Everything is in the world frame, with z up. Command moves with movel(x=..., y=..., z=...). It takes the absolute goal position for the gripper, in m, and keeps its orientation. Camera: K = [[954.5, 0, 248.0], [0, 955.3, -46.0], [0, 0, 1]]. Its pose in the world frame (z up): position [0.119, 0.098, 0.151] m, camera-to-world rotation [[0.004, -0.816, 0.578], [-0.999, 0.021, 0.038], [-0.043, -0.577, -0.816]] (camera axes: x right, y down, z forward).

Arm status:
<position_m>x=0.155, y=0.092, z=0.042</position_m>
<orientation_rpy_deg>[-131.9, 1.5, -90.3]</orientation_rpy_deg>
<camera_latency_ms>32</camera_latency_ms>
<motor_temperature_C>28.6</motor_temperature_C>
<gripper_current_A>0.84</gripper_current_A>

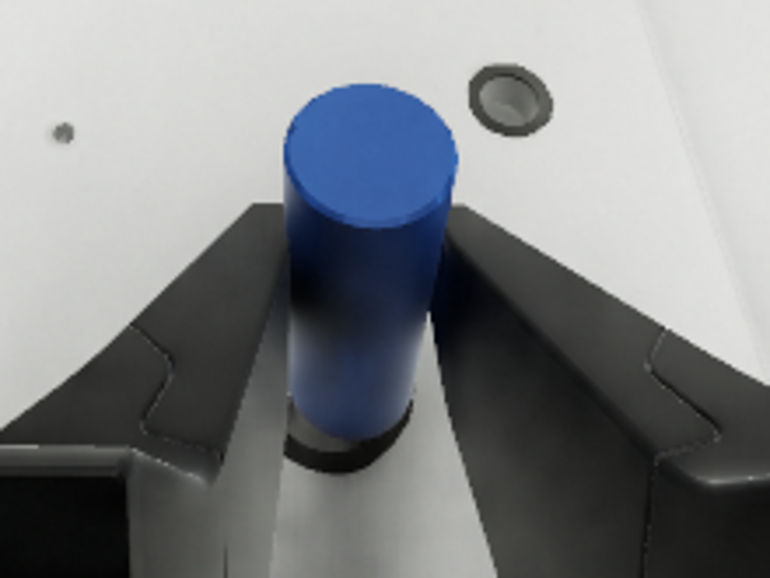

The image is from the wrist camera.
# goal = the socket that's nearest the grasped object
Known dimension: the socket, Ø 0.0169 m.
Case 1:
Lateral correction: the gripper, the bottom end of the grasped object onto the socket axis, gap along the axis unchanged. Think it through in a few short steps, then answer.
Now at x=0.155, y=0.092, z=0.042
Move by x=0.000, y=0.002, z=0.000
x: 0.155 + 0.000 = 0.155
y: 0.092 + 0.002 = 0.094
z: 0.042 + 0.000 = 0.042
So: movel(x=0.155, y=0.094, z=0.042)
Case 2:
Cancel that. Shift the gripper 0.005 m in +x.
movel(x=0.160, y=0.092, z=0.042)
